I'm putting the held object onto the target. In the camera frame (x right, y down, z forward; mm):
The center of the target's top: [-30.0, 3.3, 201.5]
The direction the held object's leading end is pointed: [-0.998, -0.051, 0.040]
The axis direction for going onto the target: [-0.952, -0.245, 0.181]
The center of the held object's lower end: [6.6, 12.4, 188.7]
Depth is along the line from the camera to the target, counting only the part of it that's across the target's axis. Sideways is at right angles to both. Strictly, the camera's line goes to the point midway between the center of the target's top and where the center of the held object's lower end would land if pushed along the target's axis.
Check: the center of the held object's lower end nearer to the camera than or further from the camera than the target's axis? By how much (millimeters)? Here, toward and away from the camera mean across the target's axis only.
Nearer, 5.7 mm
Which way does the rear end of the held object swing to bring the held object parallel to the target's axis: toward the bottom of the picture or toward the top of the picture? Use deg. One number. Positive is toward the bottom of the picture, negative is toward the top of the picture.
12
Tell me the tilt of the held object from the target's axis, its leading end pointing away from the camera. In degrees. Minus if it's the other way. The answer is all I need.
-7
